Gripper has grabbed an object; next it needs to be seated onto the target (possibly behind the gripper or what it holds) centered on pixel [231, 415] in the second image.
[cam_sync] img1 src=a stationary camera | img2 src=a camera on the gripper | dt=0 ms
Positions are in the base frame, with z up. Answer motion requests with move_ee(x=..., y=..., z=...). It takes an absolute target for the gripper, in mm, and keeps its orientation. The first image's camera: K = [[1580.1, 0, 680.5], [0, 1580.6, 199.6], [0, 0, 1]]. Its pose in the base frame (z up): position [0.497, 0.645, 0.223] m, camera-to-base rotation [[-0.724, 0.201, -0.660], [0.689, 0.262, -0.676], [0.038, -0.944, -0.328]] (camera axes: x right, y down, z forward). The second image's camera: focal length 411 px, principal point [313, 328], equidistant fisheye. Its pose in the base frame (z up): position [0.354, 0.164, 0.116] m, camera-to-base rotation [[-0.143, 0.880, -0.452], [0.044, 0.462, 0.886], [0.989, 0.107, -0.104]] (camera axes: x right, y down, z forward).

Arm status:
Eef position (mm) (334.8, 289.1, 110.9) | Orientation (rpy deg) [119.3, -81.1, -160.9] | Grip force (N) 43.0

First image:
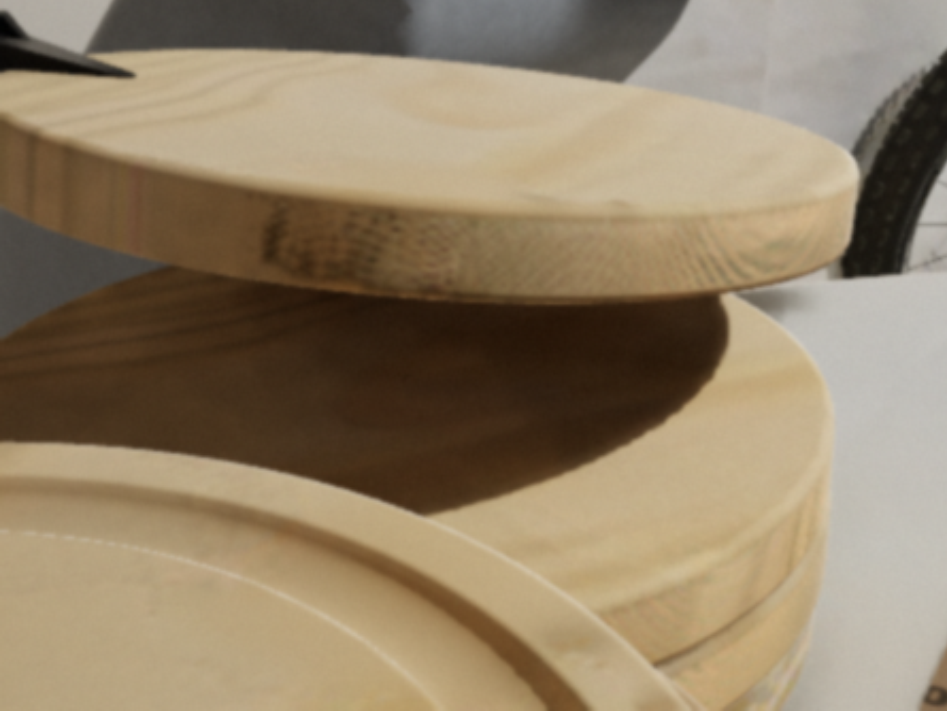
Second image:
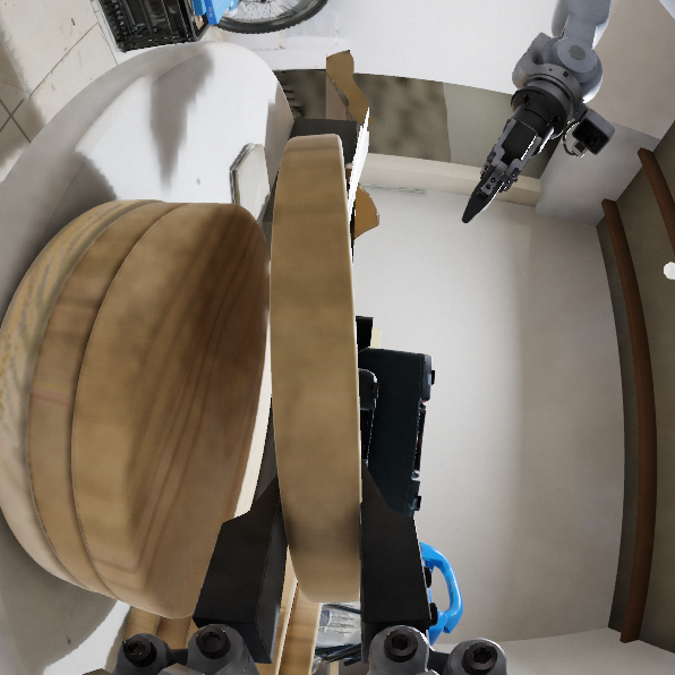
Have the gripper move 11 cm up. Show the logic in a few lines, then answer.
Now at (334.8, 289.1, 110.9)
Move by (0.0, 0.0, 110.0)
x: 334.8 + 0.0 = 334.8
y: 289.1 + 0.0 = 289.1
z: 110.9 + 110.0 = 220.9
=> move_ee(x=334.8, y=289.1, z=220.9)
